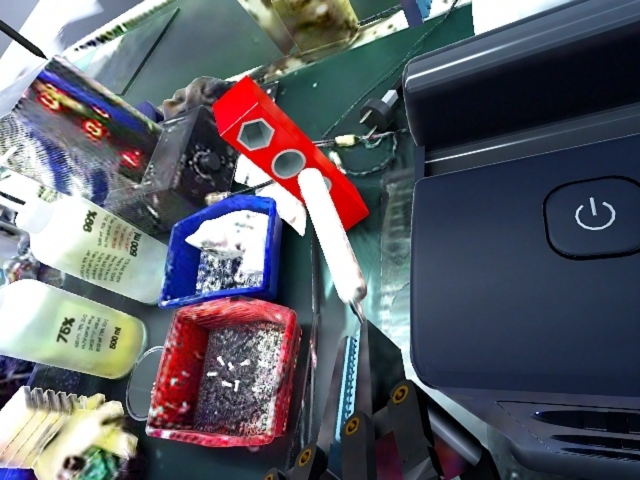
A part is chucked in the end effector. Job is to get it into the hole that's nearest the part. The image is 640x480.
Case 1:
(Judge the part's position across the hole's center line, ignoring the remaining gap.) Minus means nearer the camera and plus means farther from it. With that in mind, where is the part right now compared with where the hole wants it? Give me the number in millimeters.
-4.6 mm
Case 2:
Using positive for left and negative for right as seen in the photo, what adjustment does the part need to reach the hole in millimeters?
+10.1 mm
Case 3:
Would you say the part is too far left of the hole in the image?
No
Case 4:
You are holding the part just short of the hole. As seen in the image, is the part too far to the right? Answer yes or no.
Yes
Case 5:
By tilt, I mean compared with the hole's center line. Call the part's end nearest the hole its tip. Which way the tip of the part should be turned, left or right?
It should be turned to the left.
